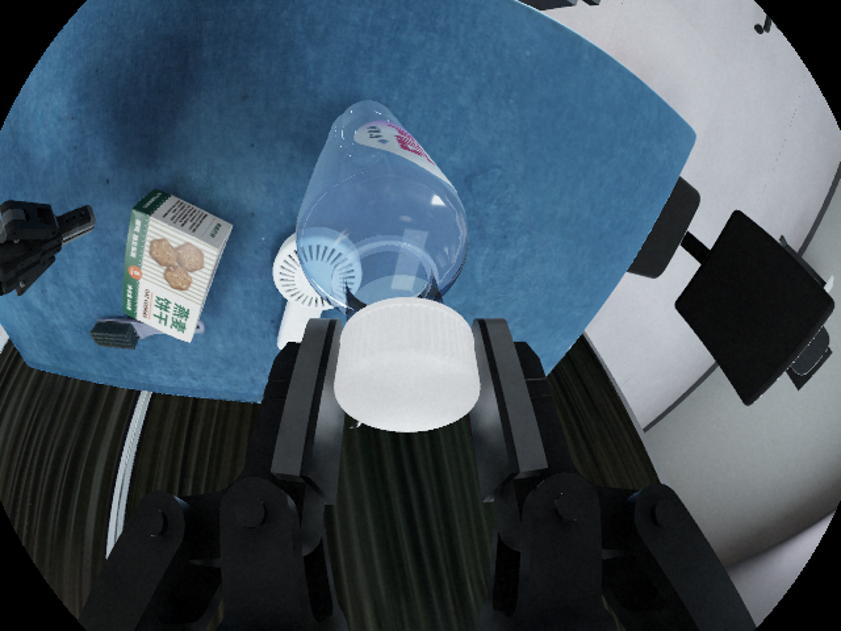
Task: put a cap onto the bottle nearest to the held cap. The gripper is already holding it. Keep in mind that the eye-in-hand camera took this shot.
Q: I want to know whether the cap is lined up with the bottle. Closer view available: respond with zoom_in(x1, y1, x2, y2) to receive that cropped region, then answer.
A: zoom_in(240, 170, 520, 450)
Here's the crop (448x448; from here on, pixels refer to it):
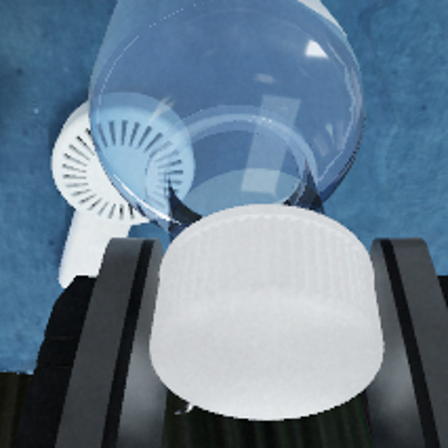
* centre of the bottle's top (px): (232, 190)
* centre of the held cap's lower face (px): (266, 286)
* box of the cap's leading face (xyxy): [160, 203, 372, 346]
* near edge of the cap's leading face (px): (254, 203)
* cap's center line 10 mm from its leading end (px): (266, 340)
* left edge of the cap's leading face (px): (163, 292)
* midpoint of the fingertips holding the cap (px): (266, 312)
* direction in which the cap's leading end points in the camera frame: [-0.03, -0.68, 0.73]
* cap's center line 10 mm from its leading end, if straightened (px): (277, 341)
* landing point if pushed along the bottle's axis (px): (248, 190)
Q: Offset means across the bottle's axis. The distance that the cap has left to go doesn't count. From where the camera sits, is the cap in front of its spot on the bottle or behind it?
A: behind
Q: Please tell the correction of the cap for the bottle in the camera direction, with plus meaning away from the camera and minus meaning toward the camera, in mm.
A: -1 mm
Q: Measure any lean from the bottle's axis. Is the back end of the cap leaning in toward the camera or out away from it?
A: toward
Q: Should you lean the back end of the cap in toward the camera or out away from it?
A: away
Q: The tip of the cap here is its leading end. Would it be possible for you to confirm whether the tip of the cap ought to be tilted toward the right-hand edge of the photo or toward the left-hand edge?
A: It ought to be tilted toward the left-hand edge.
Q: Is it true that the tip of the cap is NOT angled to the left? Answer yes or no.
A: yes
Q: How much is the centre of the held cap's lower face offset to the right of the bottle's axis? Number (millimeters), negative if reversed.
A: 3
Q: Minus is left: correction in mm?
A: -3 mm
